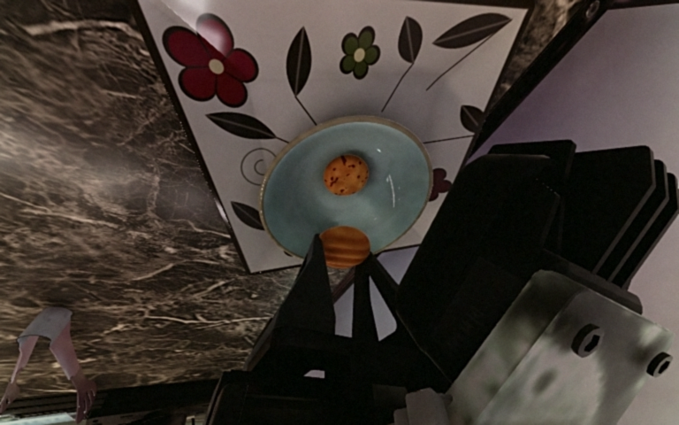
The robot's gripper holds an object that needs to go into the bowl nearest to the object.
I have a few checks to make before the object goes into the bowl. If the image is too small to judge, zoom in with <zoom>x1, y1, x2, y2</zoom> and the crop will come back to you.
<zoom>220, 70, 500, 350</zoom>
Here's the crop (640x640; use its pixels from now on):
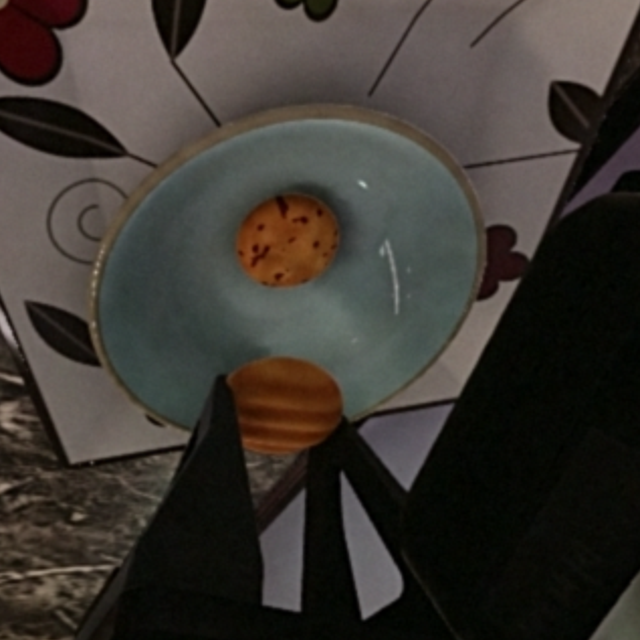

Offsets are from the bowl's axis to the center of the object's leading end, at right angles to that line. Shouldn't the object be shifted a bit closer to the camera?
Yes

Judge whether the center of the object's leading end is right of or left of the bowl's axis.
Left

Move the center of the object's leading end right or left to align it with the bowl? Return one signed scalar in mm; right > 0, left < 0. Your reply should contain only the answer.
14.7

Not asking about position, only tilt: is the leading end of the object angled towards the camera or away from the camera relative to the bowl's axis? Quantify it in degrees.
4° away

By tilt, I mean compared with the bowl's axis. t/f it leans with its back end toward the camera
true

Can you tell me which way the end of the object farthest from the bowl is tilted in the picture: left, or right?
Left

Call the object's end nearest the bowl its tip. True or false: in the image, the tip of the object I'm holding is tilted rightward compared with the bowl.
True
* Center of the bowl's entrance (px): (297, 317)
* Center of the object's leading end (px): (279, 400)
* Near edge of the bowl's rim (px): (238, 135)
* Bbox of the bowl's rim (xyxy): [99, 120, 473, 439]
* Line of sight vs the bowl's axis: 41°
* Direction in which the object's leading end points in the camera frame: [-0.03, -0.62, 0.78]
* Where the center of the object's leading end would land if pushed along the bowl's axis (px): (270, 371)
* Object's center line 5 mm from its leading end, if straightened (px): (283, 412)
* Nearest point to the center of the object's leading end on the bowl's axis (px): (309, 345)
